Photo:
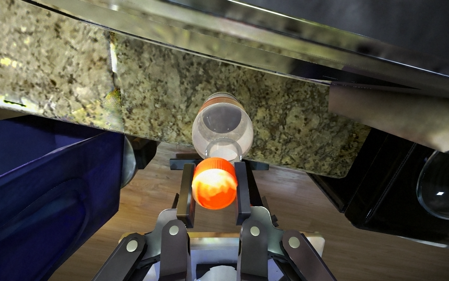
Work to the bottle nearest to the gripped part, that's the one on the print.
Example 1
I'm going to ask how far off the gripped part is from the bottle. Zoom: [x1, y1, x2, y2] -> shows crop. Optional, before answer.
[160, 110, 260, 210]
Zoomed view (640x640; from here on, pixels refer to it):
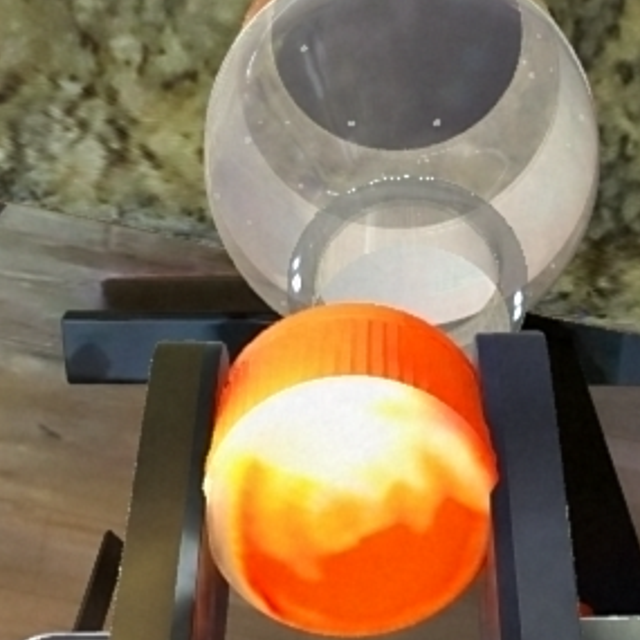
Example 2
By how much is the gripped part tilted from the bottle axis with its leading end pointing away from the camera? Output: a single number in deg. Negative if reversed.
+2
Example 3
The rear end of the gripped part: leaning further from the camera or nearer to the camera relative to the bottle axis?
Nearer
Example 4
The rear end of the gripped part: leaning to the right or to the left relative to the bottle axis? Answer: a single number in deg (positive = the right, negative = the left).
+1
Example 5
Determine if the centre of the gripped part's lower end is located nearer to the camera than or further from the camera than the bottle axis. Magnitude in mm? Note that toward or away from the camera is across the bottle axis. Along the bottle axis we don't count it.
0.2 mm nearer
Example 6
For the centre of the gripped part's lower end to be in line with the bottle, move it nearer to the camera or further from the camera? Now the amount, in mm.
0.2 mm further
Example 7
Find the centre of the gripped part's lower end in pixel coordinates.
(352, 428)
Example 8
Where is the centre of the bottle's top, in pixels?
(408, 292)
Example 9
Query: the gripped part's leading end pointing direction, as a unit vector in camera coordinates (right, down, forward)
[-0.05, -0.31, 0.95]
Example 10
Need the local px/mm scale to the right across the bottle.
7.4
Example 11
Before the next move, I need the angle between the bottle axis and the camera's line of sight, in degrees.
25
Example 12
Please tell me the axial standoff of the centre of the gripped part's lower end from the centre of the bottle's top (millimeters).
34.6
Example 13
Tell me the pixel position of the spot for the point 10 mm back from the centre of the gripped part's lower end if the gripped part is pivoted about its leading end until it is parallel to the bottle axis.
(350, 482)
